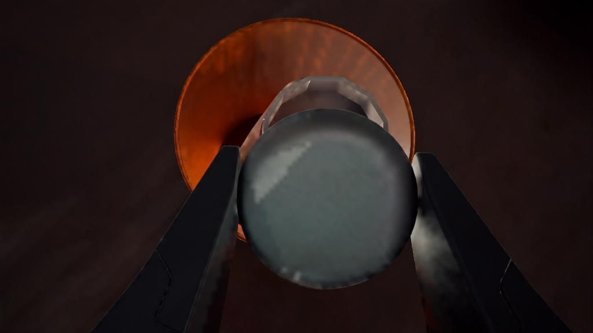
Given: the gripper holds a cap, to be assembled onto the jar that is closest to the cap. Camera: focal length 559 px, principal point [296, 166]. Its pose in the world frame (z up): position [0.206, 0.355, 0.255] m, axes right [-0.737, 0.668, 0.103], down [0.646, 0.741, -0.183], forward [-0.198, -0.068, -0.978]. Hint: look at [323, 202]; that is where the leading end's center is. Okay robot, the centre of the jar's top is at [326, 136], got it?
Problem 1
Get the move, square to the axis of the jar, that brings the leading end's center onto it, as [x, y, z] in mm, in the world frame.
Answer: [-15.6, -12.8, 0.0]
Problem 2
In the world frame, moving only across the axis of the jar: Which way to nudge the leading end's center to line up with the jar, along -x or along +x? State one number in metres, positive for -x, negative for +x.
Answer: +0.016
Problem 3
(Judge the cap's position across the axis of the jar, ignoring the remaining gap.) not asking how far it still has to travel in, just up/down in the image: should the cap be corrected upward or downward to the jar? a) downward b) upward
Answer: b
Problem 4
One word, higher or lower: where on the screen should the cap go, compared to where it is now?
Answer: higher
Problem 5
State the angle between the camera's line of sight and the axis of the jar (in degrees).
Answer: 16.3
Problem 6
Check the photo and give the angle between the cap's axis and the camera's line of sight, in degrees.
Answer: 9.4
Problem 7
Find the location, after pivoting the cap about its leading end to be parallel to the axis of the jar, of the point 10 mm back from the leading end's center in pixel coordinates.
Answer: [329, 197]
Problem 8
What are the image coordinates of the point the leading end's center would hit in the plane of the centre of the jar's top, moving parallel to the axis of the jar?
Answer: [316, 208]
